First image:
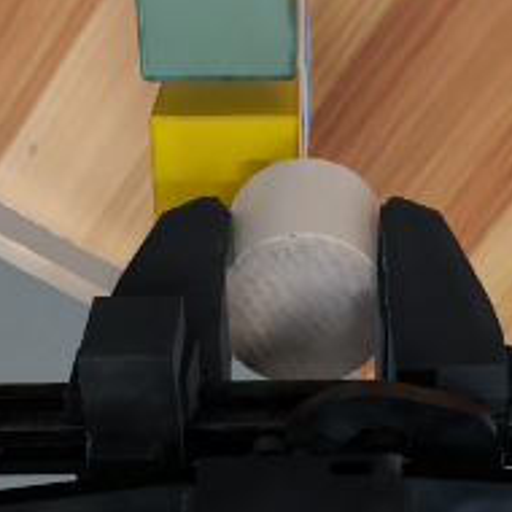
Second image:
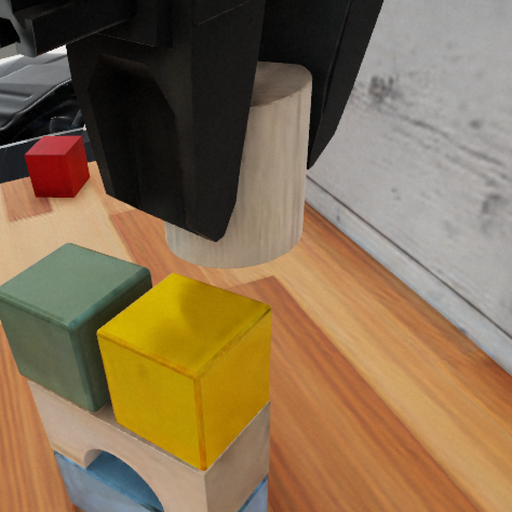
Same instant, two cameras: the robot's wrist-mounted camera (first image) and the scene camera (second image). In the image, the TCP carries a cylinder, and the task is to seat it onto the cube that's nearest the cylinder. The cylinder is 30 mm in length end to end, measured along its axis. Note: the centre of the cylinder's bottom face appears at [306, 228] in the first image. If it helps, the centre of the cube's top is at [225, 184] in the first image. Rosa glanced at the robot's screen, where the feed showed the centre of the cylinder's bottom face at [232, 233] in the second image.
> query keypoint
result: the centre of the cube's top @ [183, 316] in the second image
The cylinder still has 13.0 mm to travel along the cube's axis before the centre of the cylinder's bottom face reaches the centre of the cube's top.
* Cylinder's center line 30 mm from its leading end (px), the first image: [304, 312]
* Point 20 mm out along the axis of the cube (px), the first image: [216, 232]
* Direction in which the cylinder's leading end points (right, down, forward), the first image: [-0.06, -0.43, 0.90]
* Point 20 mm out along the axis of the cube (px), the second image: [174, 234]
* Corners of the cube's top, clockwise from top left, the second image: [92, 330], [172, 268], [274, 302], [196, 377]
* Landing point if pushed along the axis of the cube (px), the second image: [234, 284]
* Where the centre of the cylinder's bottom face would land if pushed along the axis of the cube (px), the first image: [307, 197]
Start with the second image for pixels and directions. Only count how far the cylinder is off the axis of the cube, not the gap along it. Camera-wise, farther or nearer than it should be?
Farther
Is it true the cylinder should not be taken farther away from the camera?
Yes
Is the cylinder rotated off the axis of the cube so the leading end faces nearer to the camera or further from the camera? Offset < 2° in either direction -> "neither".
neither
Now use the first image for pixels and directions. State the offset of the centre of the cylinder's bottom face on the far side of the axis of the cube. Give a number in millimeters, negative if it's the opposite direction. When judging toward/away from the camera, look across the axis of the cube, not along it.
0.8
